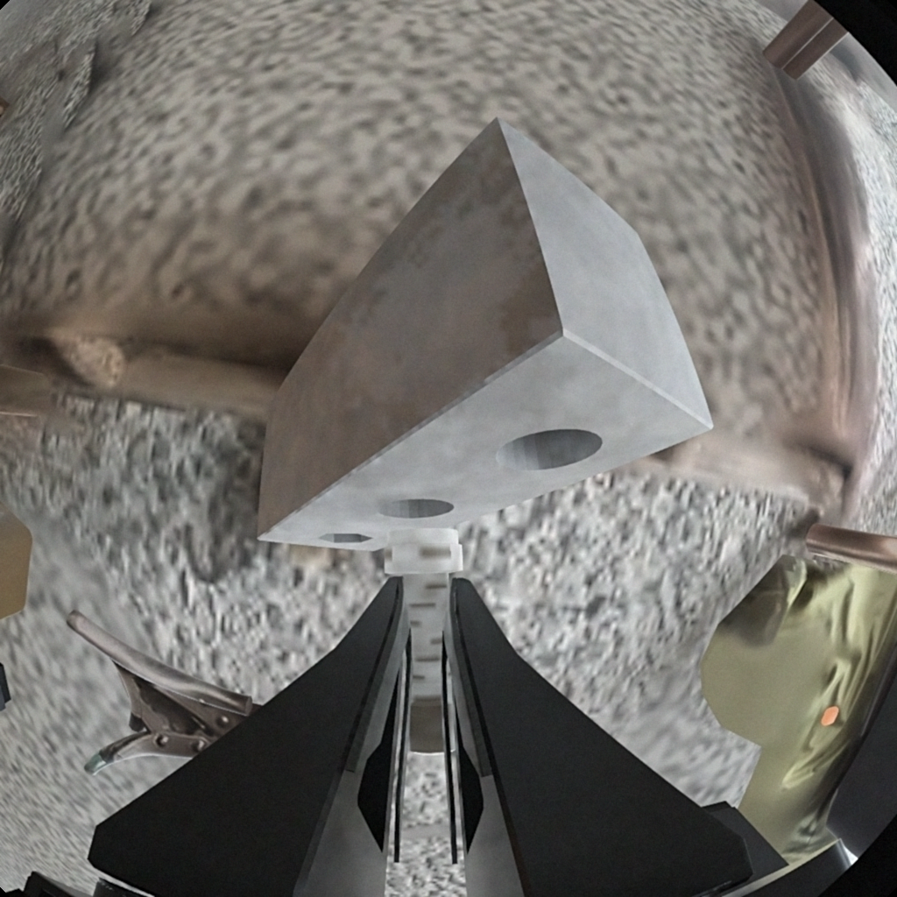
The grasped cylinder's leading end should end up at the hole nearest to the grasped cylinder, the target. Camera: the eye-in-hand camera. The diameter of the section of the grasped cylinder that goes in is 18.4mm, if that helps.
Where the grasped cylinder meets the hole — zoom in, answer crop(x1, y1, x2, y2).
crop(220, 440, 620, 840)
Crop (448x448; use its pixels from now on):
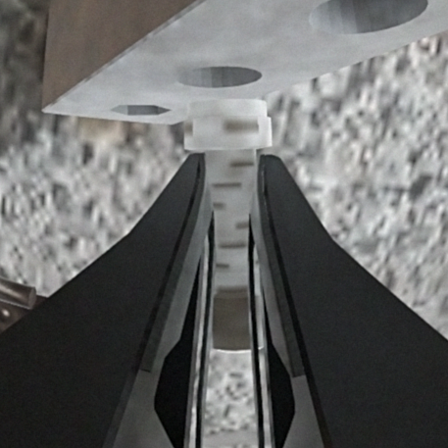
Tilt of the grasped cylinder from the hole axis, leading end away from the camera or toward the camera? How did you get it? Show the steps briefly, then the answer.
If it were straight, the grasped cylinder would be seen about 79° from end-on
It's seen about 83° from end-on
Its tail end leans 83 - 79 = 4° away from the camera, so its leading end points toward the camera
=> toward
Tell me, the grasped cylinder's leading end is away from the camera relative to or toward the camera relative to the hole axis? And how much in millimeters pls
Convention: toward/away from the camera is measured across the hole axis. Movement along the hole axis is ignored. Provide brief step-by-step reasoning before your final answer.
Leading end at (226, 101), hole at (218, 78)
Gap along the axis ≈ 7.1 mm
Pushed straight in, it lands at (225, 70)
Its miss has a component of 7.5 px toward the camera
Scale that way ≈ 1.12 px/mm
Offset = 7.5 / 1.12 = 6.7 mm
=> 6.7 mm toward
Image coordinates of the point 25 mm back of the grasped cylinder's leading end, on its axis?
(231, 217)
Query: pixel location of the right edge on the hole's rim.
(262, 76)
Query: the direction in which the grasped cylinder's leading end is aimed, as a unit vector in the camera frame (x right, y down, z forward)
[-0.05, -0.95, 0.31]
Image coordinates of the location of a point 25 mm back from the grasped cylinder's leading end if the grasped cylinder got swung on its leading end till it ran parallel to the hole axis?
(232, 217)
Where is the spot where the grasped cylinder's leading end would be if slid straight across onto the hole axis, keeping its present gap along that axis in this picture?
(220, 107)
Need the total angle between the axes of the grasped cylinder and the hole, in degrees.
5
